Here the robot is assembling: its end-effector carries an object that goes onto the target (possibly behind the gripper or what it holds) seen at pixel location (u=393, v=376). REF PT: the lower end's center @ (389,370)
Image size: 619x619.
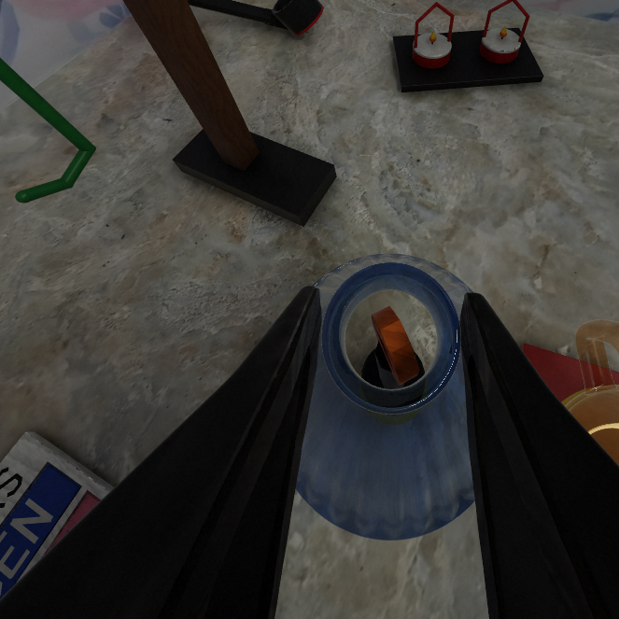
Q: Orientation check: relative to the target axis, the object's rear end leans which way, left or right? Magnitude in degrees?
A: 1 degree right
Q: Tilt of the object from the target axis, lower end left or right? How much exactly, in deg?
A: 1 degree left
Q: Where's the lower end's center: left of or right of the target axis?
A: Left
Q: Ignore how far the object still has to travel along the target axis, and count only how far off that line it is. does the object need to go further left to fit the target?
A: no
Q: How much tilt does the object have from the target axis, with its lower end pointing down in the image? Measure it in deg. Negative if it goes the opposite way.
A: -1
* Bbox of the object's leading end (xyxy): [268, 254, 512, 539]
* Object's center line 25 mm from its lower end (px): (389,361)
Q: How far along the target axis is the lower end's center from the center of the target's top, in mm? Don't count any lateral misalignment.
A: Unclear when looking along the axis: roughly 19 to 40 mm. A side view would help.
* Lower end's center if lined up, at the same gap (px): (393,370)
